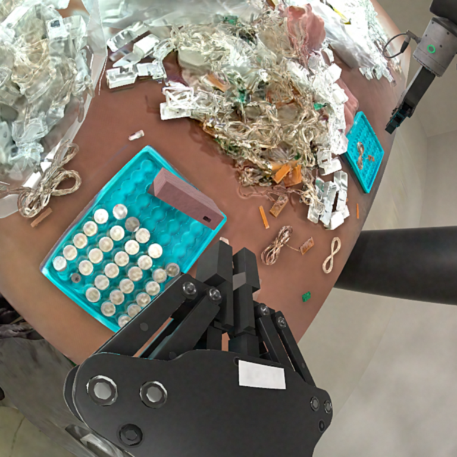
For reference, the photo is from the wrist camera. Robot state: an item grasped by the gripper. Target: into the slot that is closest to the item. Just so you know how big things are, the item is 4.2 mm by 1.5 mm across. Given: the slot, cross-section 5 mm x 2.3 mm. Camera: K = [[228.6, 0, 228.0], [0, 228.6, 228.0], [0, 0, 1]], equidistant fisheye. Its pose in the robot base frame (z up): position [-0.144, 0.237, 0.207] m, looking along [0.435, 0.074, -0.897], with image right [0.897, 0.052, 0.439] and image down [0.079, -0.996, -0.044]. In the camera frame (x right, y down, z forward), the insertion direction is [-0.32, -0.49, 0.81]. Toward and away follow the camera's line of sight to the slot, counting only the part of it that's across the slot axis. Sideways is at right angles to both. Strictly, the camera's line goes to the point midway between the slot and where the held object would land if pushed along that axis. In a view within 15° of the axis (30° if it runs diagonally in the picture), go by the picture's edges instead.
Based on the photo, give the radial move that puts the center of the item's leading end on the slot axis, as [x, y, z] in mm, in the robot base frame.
[-3.9, 0.4, 0.1]
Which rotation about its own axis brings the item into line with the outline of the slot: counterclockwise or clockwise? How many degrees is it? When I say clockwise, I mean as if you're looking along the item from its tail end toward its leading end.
Hard to tell from this view: probably between 33 degrees clockwise and 3 degrees counterclockwise. A closer look or another angle would help.
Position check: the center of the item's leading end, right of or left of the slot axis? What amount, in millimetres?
Right, 3 mm
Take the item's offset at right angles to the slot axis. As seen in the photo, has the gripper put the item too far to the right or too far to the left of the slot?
It has put it too far to the right.
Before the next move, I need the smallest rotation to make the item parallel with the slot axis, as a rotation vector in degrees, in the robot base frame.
[-5, 9, 6]
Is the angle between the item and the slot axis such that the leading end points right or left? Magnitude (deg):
Hard to tell from this view: somewhere between 33 degrees left and 27 degrees right. I'd look again from closer, or from another side.
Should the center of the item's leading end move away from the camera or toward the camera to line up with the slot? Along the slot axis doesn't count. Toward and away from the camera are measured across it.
Toward
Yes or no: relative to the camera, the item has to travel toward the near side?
Yes
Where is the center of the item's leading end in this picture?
[223, 239]
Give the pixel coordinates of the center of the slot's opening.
[207, 219]
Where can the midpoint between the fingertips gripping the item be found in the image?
[227, 249]
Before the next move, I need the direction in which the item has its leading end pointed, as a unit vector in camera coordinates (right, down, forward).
[-0.12, -0.53, 0.84]
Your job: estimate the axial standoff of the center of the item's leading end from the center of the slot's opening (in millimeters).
20 mm
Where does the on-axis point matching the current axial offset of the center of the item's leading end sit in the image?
[216, 237]
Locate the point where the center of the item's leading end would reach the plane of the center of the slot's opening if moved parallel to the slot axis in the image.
[213, 220]
